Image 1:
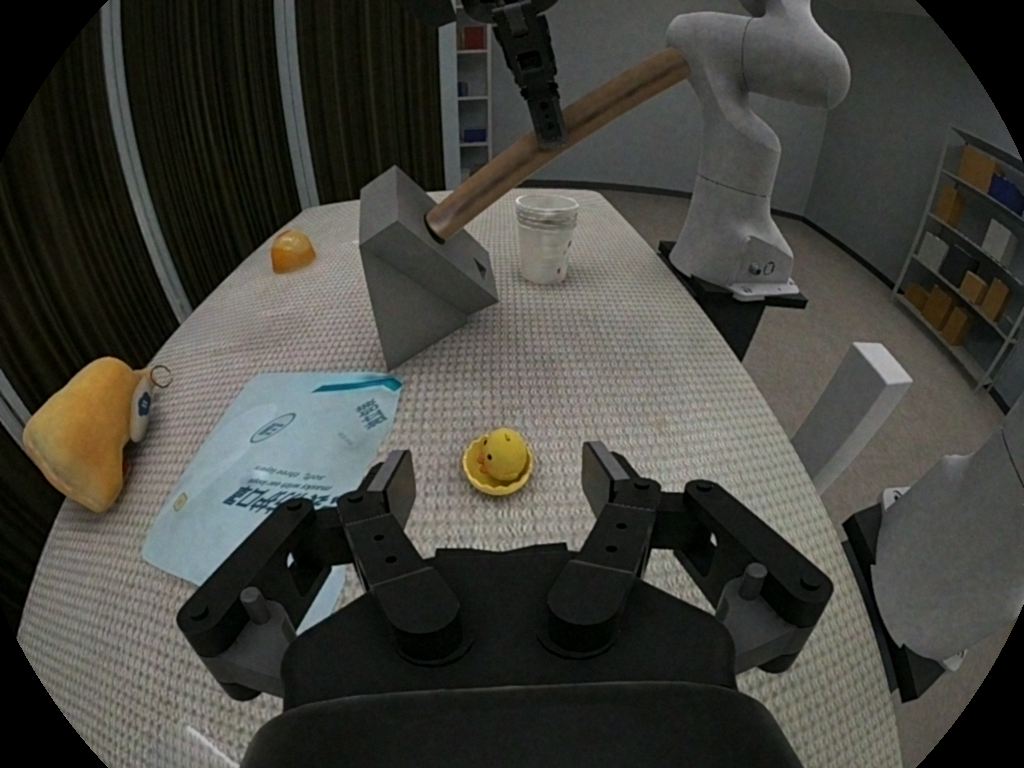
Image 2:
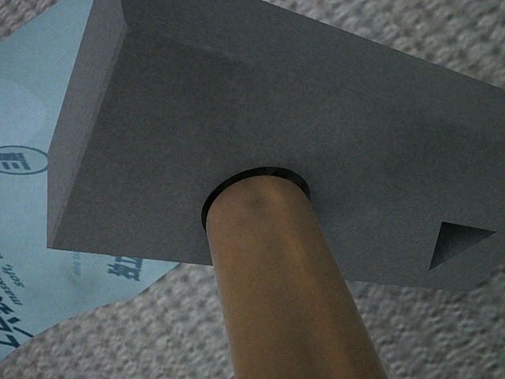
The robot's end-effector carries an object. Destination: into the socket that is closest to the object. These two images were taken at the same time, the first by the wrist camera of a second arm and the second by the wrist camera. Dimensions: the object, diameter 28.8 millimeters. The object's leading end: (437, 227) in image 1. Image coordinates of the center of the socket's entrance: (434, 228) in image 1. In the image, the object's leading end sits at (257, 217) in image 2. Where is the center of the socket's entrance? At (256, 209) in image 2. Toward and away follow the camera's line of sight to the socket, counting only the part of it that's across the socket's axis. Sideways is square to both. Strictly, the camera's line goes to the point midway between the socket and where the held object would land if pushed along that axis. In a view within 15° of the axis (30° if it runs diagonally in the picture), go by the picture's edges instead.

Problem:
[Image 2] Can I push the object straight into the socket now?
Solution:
Not yet. Tilt the object's tail end 11° away from the camera, pivoting on its leading end. Then push it straight in.
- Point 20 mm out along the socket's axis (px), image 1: (454, 217)
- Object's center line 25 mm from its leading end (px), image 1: (459, 208)
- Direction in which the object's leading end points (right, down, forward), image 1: [-0.78, 0.45, 0.43]
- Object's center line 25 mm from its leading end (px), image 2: (277, 280)
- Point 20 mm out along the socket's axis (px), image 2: (276, 265)
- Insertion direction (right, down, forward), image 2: [-0.25, -0.68, 0.69]
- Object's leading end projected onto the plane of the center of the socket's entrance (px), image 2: (255, 209)
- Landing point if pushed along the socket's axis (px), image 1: (434, 228)
